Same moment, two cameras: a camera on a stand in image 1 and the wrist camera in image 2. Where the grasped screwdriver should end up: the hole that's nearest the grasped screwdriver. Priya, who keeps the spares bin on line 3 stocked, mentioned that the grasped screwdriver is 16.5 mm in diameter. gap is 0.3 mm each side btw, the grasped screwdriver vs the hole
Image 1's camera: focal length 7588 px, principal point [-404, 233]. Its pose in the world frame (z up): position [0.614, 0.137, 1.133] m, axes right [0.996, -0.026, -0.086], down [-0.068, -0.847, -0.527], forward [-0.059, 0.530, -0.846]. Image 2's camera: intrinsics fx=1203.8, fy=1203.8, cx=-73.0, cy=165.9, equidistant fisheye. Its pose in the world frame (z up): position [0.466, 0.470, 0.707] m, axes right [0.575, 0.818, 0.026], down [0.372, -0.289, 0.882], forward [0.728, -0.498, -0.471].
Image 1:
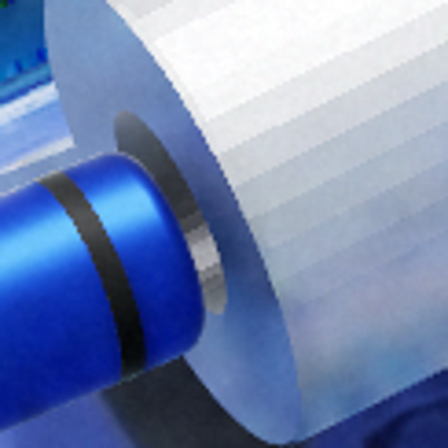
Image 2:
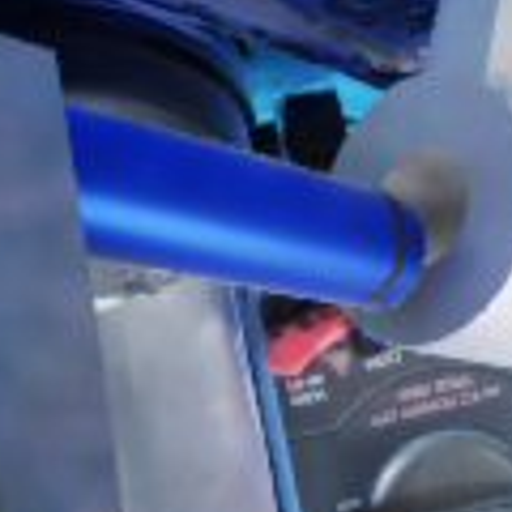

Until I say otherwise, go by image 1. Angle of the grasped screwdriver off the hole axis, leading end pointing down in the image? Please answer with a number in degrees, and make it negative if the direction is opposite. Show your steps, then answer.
Leading end at [166, 243]
10 mm back along its center line: [47, 293]
If it were straight, that would be at [50, 301]
The difference has a component of 8.3 px up in the image
At about 13.39 px/mm, that's 8.3 / 13.39 = 0.6 mm
Its back end leans asin(0.6 / 10) = 3° that way, so its leading end points down in the image
So: 3

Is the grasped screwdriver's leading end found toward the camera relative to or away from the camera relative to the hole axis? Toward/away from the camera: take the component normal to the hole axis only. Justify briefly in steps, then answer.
Image 1: leading end at [166, 243], hole at [170, 211]
Image 2: leading end at [385, 252], hole at [420, 206]
Let g be the gap along the axis, d the offset away from image 1's camera, and s the offset downward in image 1
s ≈ 2.0 mm
In image 1 it looks 1.3 mm out along the axis: 0.97 g + 0.25 d = 1.3
In image 2 it looks 7.6 mm across the axis (down is positive): -0.99 d + 0.14 s = 7.6
Solving: g = 3.2 mm, d = -7.4 mm
So: toward

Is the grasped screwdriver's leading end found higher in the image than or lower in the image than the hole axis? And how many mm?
2.0 mm lower
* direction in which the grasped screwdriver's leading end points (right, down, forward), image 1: [0.91, -0.37, 0.19]
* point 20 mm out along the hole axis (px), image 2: [325, 177]
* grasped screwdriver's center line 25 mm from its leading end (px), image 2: [266, 224]
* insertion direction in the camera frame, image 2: [0.88, 0.21, 0.44]
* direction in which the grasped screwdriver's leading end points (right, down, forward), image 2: [0.85, 0.19, 0.49]
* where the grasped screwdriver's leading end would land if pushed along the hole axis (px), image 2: [400, 256]
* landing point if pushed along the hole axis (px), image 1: [203, 224]
